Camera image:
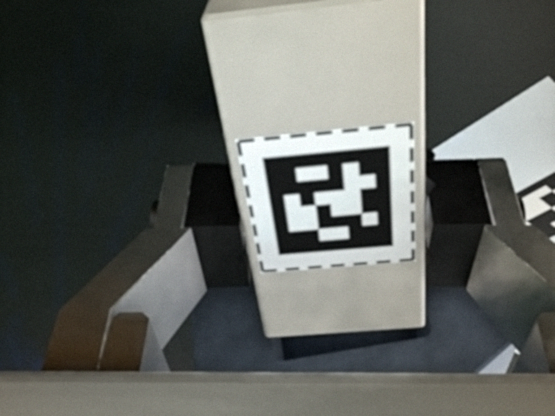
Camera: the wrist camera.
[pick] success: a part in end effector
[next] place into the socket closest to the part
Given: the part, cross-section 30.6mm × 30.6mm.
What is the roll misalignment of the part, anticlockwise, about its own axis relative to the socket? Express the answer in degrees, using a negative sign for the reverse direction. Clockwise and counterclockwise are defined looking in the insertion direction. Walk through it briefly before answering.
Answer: Across its leading end, its midline runs from (268, 286) to (413, 275)
Matched to the socket, that would run from (268, 291) to (412, 270)
So it's rolled about 6° clockwise
=> -6

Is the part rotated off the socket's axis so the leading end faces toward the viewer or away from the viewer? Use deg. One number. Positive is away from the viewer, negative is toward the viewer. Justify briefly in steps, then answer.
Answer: If it were straight, the part would be seen about 28° from end-on
It's seen about 48° from end-on
Its rear end leans 48 - 28 = 20° away from the viewer, so its leading end points toward the viewer
=> -20

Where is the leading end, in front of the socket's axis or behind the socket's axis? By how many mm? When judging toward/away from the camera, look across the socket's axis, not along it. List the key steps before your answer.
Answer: Leading end at (340, 281), socket at (339, 278)
Gap along the axis ≈ 10.6 mm
Pushed straight in, it lands at (343, 303)
Its miss has a component of 25.2 px toward the viewer
Scale that way ≈ 4.03 px/mm
Offset = 25.2 / 4.03 = 6.3 mm
=> in front, 6.3 mm

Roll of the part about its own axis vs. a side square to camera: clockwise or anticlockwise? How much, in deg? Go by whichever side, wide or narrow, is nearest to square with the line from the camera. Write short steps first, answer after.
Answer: Across its leading end, its midline runs from (268, 286) to (413, 275)
Square to the camera, that would run from (268, 287) to (413, 274)
So it's rolled about 1° clockwise
=> clockwise, 1°

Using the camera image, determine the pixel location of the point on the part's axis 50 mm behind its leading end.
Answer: (317, 51)

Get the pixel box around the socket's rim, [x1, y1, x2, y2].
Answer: [258, 205, 434, 362]

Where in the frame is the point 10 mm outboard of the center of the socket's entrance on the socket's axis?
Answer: (337, 256)

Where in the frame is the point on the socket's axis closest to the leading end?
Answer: (336, 255)

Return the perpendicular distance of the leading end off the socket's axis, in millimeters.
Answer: 6.3 mm
